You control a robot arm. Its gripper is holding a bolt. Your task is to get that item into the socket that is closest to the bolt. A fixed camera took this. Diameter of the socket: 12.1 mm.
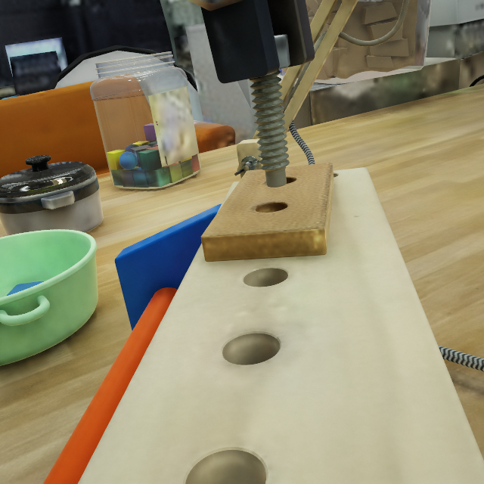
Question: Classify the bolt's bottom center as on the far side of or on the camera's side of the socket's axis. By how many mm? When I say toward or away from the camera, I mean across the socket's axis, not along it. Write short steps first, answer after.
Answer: Bottom at (276, 185), socket at (271, 206)
Gap along the axis ≈ 7.8 mm
Pushed straight in, it lands at (279, 205)
Its miss has a component of 0.7 px away from the camera
Scale that way ≈ 0.79 px/mm
Offset = 0.7 / 0.79 = 0.9 mm
Answer: far side, 0.9 mm
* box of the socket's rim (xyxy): [255, 201, 287, 212]
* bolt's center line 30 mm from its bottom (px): (267, 102)
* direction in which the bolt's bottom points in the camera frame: [0.13, 0.92, 0.36]
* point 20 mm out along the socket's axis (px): (264, 154)
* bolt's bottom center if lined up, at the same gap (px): (268, 186)
